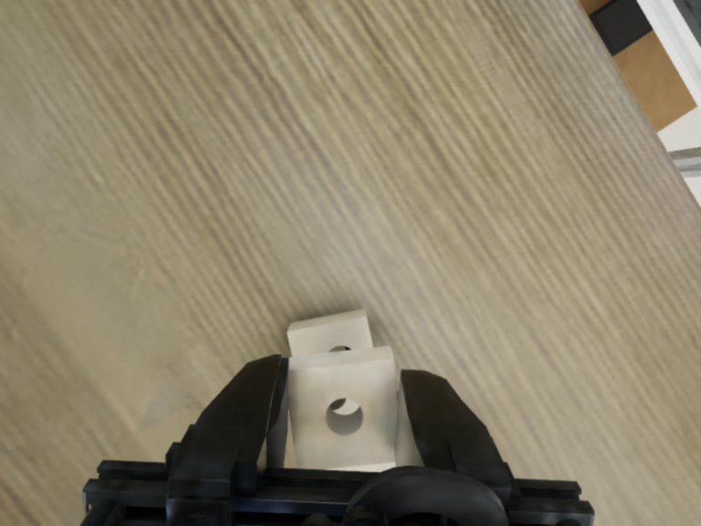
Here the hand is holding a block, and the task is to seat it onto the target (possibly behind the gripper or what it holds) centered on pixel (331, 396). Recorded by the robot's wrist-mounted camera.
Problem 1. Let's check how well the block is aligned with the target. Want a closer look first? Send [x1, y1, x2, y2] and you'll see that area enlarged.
[250, 310, 420, 480]
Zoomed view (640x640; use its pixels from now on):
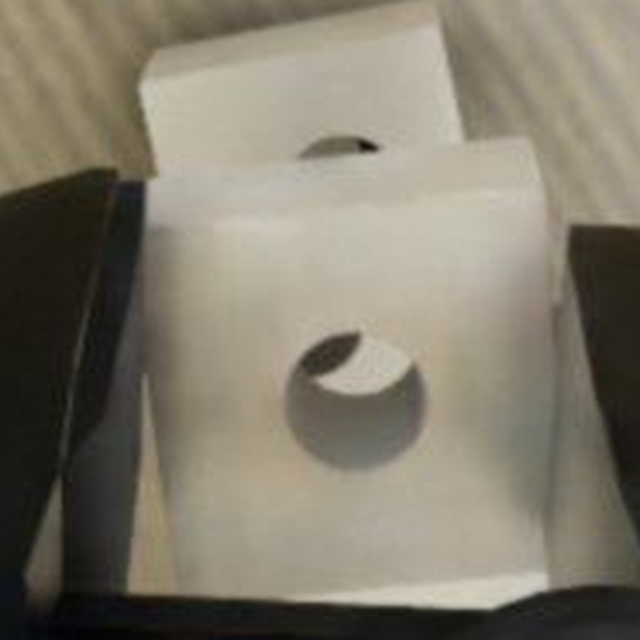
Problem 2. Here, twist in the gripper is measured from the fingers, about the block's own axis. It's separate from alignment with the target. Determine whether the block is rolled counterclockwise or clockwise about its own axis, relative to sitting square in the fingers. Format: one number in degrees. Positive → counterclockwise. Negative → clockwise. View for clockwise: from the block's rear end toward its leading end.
9
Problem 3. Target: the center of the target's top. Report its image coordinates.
x=306, y=325
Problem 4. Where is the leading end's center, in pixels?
x=357, y=331
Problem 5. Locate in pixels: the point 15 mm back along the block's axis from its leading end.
x=357, y=403
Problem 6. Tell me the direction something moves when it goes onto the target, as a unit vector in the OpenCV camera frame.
[-0.01, -0.11, 0.99]
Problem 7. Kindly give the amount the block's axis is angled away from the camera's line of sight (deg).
20°
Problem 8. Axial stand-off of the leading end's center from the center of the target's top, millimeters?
1.3 mm
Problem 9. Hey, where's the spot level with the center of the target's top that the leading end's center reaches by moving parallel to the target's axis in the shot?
x=357, y=326
